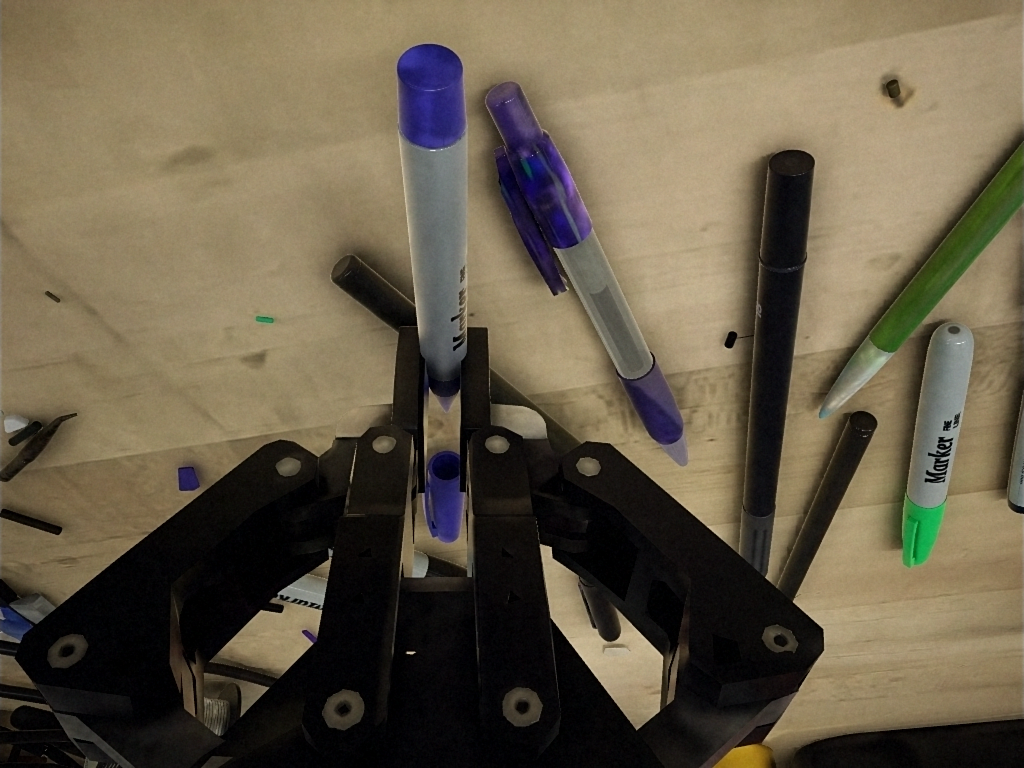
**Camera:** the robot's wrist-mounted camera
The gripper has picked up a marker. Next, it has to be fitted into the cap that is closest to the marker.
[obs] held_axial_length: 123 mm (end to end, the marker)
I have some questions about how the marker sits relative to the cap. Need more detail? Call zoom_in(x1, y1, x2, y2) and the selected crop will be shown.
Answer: zoom_in(400, 330, 580, 510)
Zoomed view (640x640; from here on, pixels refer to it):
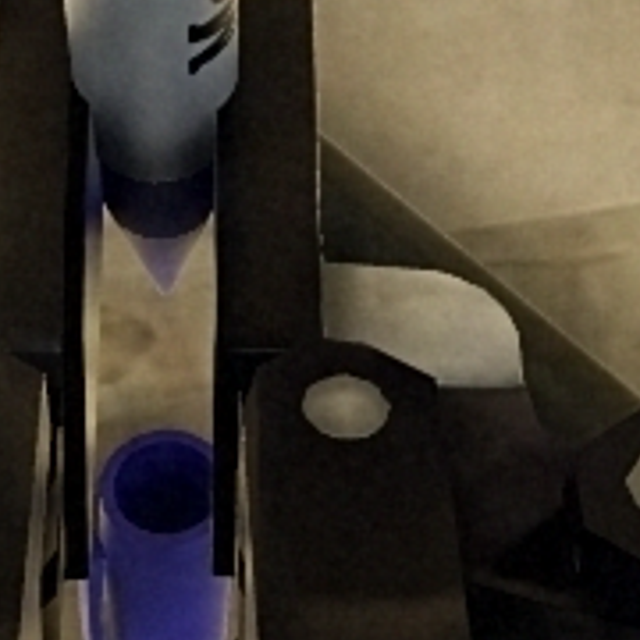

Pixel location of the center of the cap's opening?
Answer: (166, 487)

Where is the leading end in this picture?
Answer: (166, 290)

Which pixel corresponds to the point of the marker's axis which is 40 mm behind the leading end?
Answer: (154, 56)

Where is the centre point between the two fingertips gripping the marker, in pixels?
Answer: (158, 96)

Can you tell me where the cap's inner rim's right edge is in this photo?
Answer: (219, 485)

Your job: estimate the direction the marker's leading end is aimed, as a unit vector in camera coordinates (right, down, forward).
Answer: [-0.06, 0.42, 0.90]

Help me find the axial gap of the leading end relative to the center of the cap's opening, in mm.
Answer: 28.8 mm

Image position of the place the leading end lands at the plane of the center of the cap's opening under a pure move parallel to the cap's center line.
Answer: (169, 468)

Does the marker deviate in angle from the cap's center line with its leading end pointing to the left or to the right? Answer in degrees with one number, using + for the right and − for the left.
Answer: +1

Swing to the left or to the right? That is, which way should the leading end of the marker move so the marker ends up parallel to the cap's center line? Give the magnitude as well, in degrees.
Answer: left, 1°

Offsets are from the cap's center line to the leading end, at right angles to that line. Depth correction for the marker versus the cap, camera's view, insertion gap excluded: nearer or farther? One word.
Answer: nearer

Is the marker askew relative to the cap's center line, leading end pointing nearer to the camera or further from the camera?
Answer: further

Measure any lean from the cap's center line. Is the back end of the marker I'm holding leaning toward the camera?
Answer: Yes.

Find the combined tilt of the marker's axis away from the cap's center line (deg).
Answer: 10°
